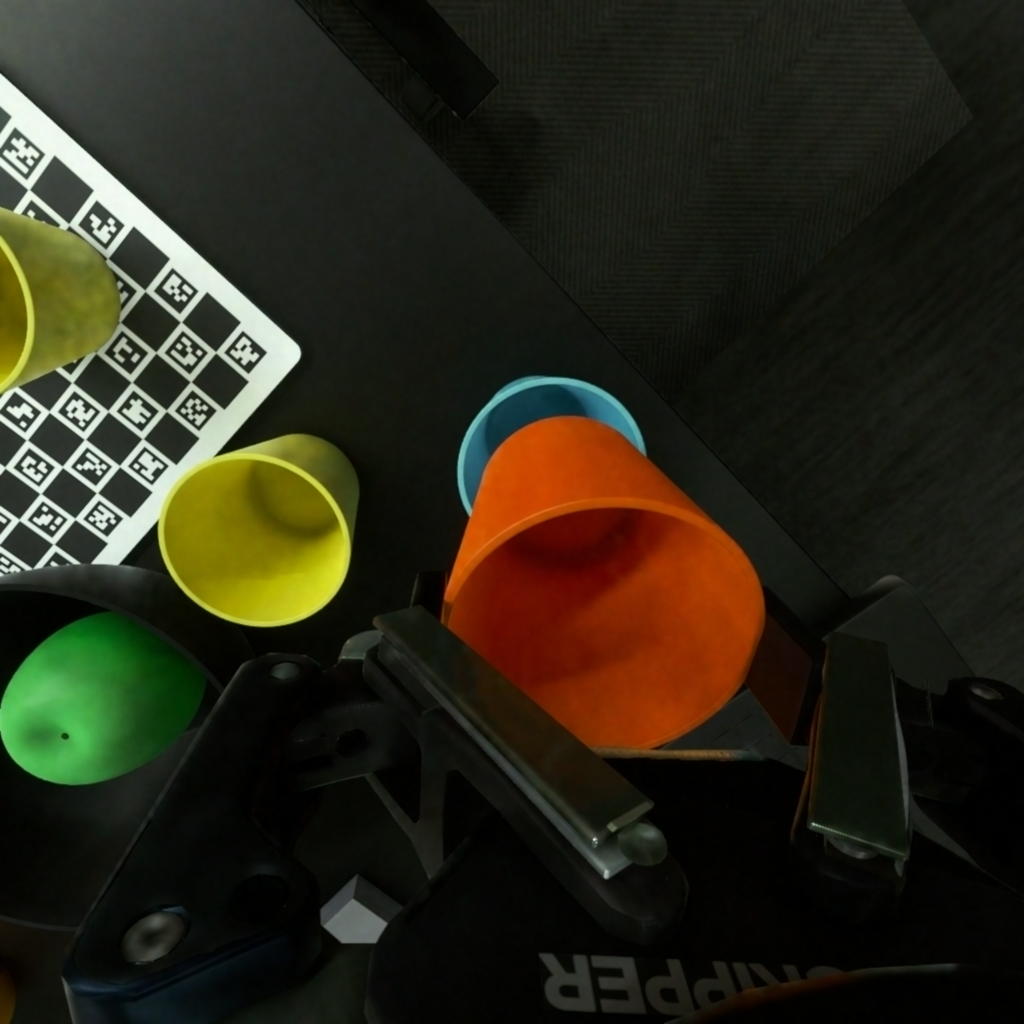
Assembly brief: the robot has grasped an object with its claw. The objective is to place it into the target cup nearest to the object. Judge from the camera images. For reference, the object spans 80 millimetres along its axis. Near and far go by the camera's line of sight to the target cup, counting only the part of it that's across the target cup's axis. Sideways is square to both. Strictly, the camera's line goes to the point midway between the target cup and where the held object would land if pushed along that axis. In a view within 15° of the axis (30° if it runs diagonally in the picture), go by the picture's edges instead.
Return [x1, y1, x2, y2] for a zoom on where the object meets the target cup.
[290, 240, 810, 760]
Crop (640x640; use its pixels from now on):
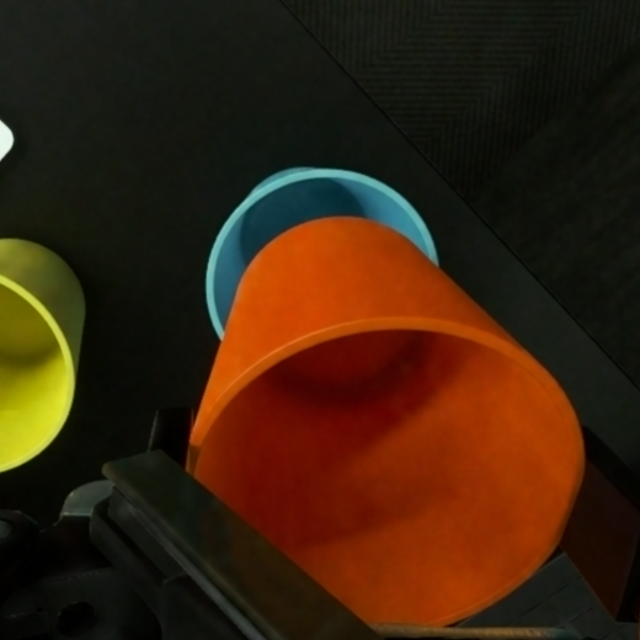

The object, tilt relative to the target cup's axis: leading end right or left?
right

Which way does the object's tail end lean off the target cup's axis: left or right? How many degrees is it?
left, 4°

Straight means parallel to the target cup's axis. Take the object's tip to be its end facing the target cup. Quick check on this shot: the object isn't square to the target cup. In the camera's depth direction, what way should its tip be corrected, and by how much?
Away from the camera, 8°

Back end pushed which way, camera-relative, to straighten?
Toward the camera.

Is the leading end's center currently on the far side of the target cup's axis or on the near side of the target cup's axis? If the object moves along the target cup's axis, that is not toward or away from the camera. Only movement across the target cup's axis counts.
near side

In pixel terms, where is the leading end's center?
x=336, y=312

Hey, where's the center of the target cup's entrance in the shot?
x=323, y=287

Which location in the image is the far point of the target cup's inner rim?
x=361, y=381

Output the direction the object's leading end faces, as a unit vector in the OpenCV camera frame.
[-0.04, -0.47, 0.88]

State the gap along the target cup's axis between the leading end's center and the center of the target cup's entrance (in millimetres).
41 mm

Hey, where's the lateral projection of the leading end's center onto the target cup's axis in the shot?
x=339, y=327

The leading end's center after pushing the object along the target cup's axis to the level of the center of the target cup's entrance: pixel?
x=321, y=274

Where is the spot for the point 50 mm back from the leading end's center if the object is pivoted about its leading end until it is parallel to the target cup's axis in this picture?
x=365, y=381

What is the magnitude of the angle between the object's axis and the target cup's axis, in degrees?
8°
